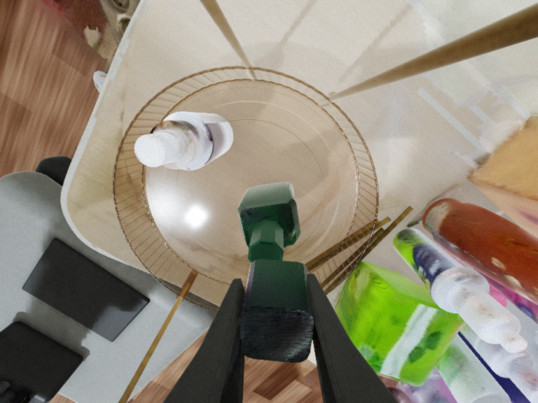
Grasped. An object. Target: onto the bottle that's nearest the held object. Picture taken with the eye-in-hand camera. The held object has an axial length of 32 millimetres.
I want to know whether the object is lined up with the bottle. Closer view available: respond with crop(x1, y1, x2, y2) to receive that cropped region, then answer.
crop(190, 240, 340, 390)
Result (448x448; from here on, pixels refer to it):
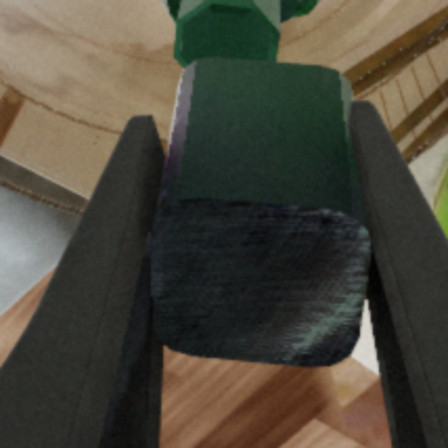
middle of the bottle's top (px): (226, 45)
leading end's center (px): (262, 134)
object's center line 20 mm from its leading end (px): (259, 218)
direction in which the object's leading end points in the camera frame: [0.05, -0.27, 0.96]
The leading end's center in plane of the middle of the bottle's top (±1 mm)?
no
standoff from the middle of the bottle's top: 28.2 mm
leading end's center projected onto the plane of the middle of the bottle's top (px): (263, 44)
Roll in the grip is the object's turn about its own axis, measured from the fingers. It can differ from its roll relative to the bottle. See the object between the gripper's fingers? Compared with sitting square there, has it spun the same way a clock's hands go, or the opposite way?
It has spun the same way as a clock's hands, by 9°.
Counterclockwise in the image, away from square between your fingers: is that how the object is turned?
No
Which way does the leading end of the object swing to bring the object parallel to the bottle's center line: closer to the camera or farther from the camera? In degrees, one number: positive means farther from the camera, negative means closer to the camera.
-4
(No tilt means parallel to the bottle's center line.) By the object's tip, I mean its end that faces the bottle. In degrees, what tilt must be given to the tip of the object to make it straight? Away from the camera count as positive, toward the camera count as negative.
-4°
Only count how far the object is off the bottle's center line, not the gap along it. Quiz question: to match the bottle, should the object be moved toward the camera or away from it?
Away from it
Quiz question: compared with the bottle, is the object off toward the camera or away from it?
Toward it
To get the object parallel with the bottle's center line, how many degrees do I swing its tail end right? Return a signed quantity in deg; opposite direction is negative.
+1
